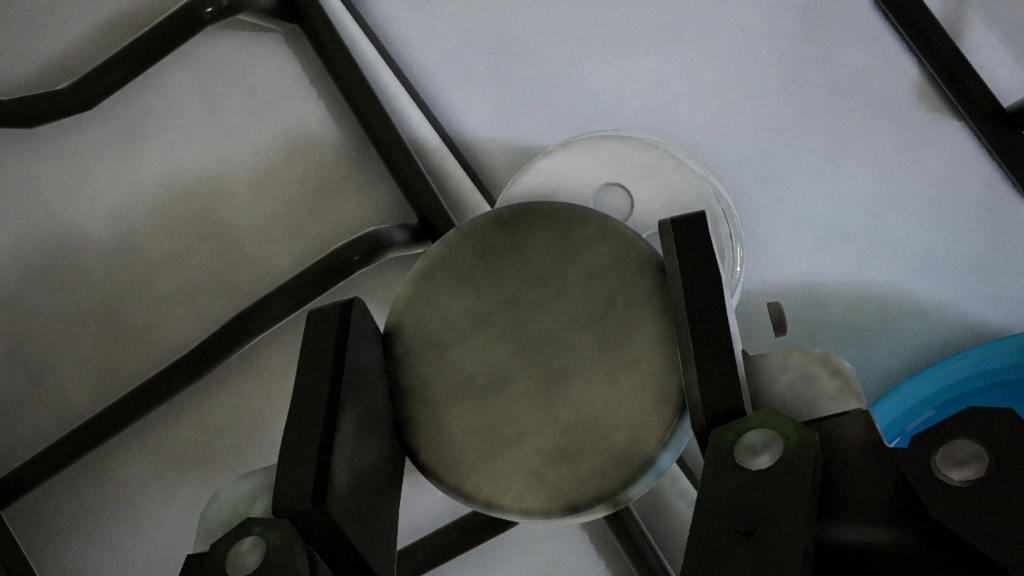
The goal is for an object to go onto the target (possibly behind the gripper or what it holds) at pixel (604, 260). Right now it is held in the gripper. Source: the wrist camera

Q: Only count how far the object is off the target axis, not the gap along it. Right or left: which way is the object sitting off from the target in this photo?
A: left

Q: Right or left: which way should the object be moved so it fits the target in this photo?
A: right

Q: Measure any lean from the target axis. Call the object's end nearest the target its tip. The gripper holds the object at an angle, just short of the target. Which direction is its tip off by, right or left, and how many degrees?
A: Right, 4 degrees

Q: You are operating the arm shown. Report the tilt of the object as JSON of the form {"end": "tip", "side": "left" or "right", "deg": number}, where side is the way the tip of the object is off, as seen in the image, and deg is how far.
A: {"end": "tip", "side": "right", "deg": 4}

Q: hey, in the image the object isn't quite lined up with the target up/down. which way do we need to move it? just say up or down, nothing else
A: up

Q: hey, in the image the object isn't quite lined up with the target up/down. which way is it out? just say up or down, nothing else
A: down

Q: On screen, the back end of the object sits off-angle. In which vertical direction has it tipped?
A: Up

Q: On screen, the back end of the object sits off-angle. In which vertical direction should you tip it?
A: Down
